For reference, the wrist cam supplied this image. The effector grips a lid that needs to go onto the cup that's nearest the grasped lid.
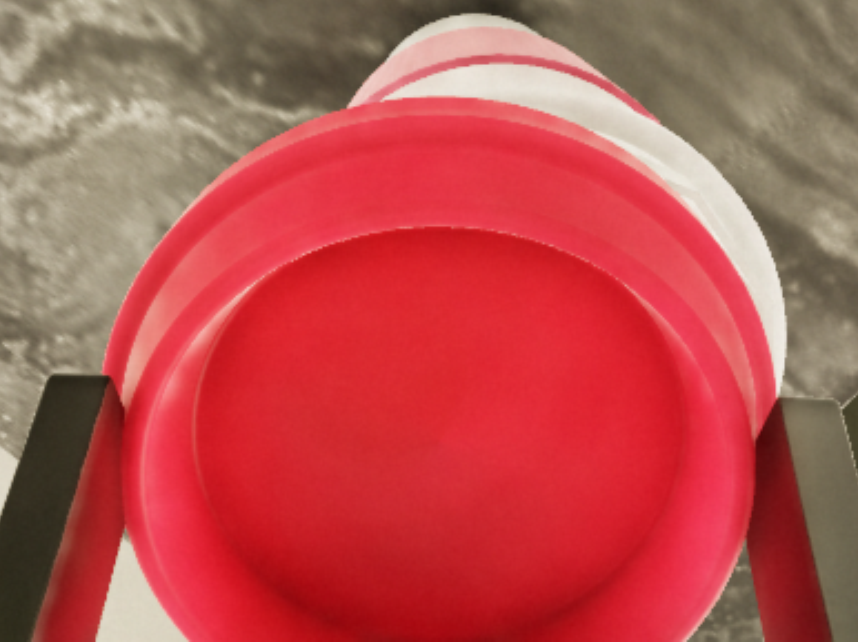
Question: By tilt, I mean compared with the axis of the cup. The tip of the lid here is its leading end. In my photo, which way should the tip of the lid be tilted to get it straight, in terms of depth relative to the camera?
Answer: Away from the camera
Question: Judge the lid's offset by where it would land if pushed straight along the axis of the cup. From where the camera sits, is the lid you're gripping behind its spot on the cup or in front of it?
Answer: In front
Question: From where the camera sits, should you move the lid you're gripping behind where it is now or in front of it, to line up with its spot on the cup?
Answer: Behind
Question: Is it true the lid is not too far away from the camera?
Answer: Yes
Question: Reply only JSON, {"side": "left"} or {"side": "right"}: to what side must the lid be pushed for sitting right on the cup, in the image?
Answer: {"side": "right"}
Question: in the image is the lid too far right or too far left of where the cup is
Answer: too far left
